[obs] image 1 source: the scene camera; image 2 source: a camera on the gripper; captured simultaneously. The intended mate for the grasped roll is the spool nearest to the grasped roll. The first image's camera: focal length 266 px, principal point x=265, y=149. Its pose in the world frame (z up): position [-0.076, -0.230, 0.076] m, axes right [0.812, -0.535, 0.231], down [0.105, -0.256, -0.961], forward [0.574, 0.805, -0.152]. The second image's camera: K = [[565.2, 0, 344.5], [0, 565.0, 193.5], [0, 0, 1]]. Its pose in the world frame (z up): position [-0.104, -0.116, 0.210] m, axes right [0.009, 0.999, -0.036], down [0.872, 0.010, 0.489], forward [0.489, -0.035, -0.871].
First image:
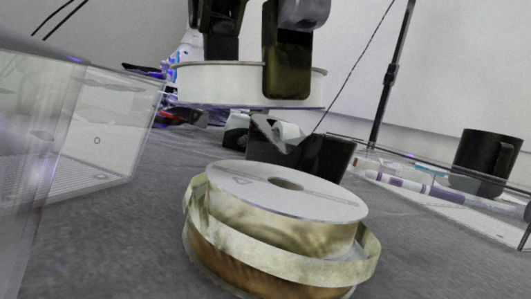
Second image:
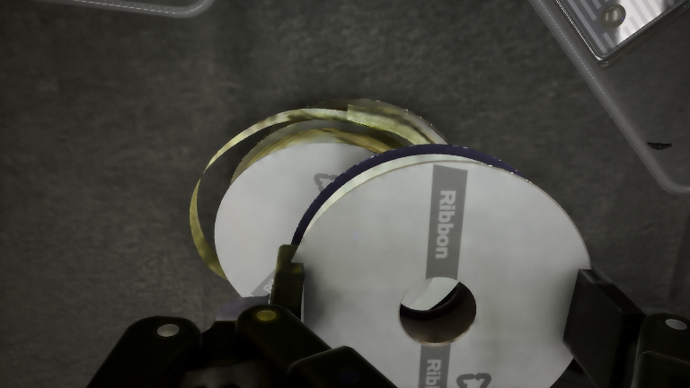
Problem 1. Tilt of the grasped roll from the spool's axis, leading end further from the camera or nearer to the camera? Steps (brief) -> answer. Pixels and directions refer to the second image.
Leading end at x=424, y=279
10 mm back along its center line: x=430, y=295
If it were straight, that would be at x=427, y=301
The difference has a component of 5.1 px nearer to the camera
At about 2.78 px/mm, that's 5.1 / 2.78 = 1.8 mm
Its rear end leans asin(1.8 / 10) = 10° that way, so its leading end points further from the camera
Answer: further
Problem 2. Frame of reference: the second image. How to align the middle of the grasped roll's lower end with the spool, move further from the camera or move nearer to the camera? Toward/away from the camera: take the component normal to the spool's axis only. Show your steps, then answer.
The second image: leading end at x=424, y=279, spool at x=327, y=247
The first image: leading end at x=250, y=106, spool at x=285, y=183
Let g be the gap along the axis, d the offset away from the second image's camera, and s the offset to the right in the second image
s ≈ 31.6 mm
In the second image it looks 6.3 mm out along the axis: 0.57 g + 0.81 d - 0.11 s = 6.3
In the first image it looks 36.4 mm out along the axis: 0.97 g + 0.17 d + 0.19 s = 36.4
Solving: g = 33.3 mm, d = -11.4 mm
Answer: further
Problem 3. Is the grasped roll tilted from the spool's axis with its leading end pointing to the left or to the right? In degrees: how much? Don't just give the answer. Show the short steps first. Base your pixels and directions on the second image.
Leading end at x=424, y=279
10 mm back along its center line: x=430, y=295
If it were straight, that would be at x=427, y=301
The difference has a component of 2.8 px to the right
At about 3.57 px/mm, that's 2.8 / 3.57 = 0.8 mm
Its rear end leans asin(0.8 / 10) = 5° that way, so its leading end points to the left
Answer: left, 5°
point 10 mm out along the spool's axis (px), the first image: x=290, y=164
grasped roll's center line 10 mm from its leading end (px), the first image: x=250, y=88
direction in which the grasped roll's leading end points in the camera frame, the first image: [-0.04, 0.98, 0.20]
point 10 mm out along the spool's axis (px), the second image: x=326, y=263
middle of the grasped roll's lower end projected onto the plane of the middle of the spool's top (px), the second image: x=416, y=219
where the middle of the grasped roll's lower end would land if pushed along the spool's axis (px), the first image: x=237, y=163
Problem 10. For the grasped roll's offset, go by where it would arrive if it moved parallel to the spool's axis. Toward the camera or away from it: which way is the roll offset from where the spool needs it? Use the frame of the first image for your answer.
Away
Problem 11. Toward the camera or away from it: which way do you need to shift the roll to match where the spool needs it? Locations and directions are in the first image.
Toward
